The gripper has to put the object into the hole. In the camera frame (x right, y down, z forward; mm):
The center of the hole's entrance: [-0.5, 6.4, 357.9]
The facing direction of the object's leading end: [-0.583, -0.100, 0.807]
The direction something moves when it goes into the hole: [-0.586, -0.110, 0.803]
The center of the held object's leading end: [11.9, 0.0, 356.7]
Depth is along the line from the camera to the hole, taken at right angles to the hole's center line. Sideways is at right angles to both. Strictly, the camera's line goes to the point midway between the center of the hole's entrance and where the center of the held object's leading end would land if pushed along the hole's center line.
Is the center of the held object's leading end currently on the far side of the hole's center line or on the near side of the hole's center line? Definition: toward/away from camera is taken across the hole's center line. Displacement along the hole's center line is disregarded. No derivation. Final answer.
Far side
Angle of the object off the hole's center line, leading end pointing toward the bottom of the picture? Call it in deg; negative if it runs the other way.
1
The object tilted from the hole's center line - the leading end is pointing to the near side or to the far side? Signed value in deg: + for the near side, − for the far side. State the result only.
0
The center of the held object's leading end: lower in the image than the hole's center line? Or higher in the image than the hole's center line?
Higher
